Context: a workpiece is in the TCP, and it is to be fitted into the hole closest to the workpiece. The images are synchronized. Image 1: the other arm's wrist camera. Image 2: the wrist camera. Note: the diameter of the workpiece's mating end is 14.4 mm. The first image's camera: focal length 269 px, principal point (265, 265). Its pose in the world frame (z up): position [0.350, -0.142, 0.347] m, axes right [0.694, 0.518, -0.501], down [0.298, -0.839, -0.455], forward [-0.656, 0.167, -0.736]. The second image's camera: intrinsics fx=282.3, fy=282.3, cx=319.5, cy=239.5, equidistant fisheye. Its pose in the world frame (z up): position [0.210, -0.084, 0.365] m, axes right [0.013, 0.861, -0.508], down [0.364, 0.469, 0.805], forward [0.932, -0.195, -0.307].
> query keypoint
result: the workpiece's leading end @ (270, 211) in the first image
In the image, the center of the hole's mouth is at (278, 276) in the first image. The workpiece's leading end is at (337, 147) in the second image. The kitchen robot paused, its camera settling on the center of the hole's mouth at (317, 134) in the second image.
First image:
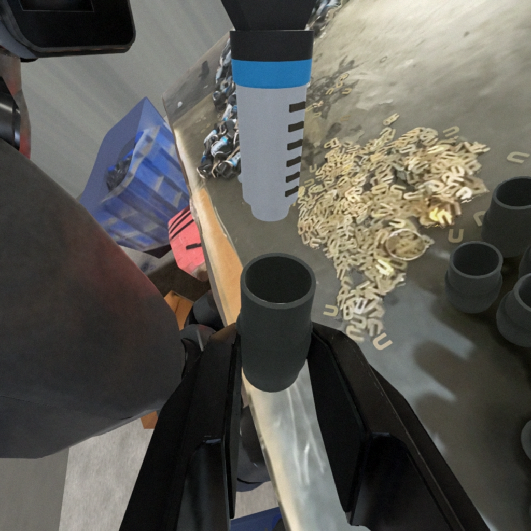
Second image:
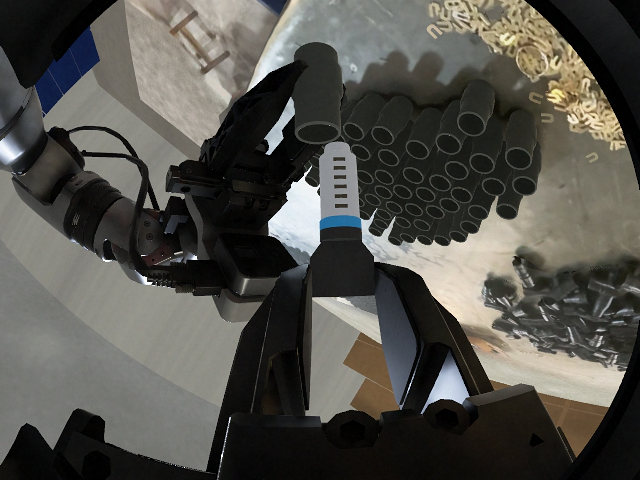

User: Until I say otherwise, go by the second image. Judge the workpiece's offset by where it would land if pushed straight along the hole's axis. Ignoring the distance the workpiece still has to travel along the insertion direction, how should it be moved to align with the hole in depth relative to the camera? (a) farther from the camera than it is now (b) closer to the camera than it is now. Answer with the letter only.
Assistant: a
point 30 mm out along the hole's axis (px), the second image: (319, 197)
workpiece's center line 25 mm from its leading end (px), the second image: (339, 207)
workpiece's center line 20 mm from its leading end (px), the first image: (270, 134)
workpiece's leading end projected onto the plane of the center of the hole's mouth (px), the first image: (269, 246)
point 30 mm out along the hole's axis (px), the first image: (285, 169)
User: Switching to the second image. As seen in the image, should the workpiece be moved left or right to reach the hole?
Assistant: Left
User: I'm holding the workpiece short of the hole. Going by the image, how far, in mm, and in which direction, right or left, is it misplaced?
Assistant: 7.9 mm, right
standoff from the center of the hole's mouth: 12.4 mm
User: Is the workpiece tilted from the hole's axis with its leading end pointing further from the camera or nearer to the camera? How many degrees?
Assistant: 1.2° further
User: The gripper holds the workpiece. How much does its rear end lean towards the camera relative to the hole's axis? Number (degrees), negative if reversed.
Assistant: +1.2
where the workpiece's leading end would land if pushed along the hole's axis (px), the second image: (335, 121)
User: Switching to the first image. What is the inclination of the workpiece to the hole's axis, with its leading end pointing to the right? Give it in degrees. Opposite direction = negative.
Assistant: +1.2
